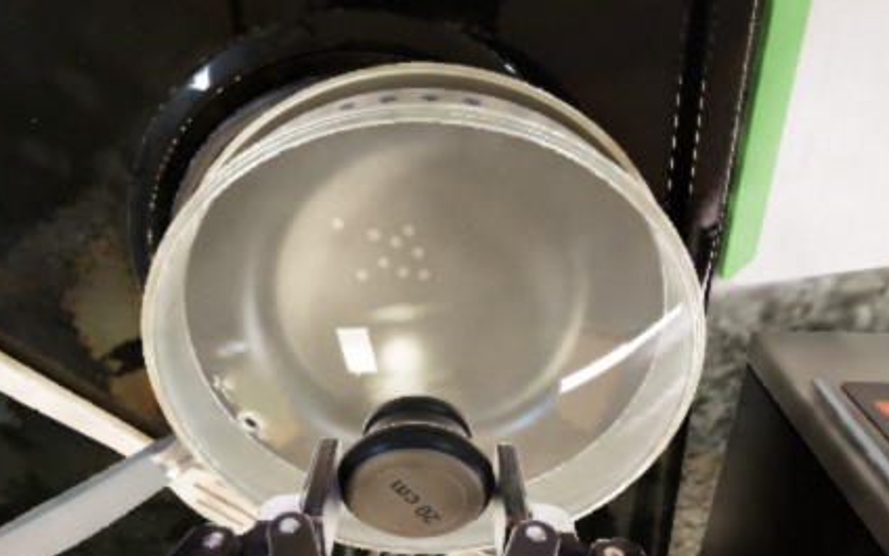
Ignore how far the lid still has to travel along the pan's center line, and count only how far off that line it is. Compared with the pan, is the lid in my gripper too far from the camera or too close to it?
It's too close to the camera.

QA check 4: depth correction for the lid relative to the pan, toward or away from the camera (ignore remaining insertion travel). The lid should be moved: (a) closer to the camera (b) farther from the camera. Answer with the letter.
b

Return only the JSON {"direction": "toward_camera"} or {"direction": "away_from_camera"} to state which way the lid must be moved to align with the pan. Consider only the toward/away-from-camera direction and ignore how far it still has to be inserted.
{"direction": "away_from_camera"}

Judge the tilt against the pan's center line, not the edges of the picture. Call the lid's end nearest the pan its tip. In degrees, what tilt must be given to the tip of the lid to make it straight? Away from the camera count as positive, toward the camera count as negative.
+3°

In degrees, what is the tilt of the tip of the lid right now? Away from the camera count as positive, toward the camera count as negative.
-3°

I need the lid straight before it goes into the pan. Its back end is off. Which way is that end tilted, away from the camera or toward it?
Away from the camera.
